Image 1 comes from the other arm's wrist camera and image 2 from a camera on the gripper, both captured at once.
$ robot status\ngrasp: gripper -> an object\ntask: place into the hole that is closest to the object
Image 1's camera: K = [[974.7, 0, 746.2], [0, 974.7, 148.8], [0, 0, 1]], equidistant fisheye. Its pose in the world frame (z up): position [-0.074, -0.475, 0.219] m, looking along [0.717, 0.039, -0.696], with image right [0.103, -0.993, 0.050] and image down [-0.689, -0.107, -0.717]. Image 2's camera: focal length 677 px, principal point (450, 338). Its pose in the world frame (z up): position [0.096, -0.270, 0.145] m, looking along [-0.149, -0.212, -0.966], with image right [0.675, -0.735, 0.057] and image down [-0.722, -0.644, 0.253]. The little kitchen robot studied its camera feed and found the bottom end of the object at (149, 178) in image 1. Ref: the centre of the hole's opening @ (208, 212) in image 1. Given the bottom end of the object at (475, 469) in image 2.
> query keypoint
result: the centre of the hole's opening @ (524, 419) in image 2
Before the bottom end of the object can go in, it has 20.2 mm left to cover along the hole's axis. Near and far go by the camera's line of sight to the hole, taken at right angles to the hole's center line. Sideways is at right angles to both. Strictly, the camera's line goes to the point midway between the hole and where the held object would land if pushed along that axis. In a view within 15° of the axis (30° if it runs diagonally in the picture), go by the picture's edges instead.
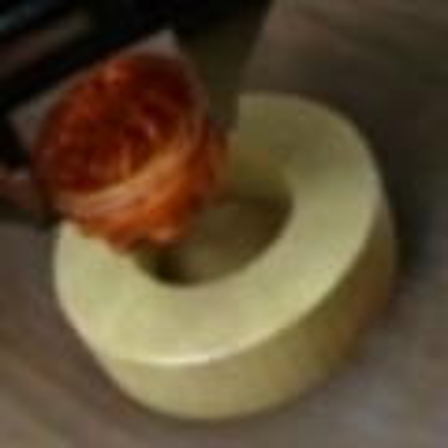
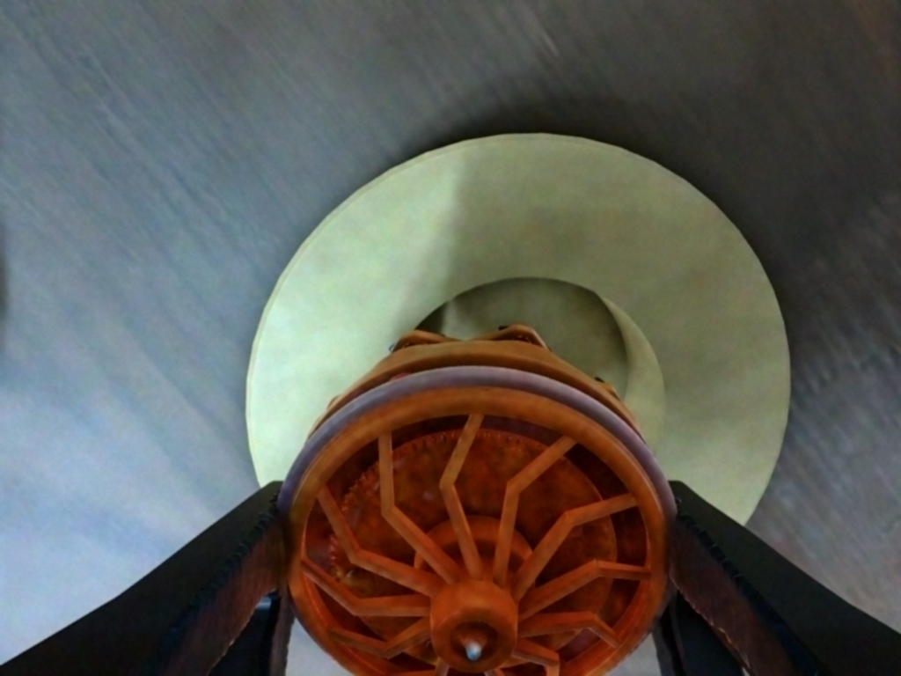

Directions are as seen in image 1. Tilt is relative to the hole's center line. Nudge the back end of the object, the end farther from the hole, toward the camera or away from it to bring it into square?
Away from it

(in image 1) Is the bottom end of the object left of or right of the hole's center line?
left
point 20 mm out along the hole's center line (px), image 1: (185, 162)
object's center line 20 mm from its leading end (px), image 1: (118, 131)
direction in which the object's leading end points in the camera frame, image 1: [-0.03, 0.62, 0.78]
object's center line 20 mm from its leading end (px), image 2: (474, 550)
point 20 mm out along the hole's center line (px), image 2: (544, 465)
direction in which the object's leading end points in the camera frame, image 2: [0.04, -0.34, 0.94]
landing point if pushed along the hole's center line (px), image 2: (465, 421)
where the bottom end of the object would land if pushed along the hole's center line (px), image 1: (175, 228)

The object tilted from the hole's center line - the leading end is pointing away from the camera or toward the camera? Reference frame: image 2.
toward

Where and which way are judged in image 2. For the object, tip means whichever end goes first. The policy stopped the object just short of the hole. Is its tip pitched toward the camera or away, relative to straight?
Its tip is pitched toward the camera.
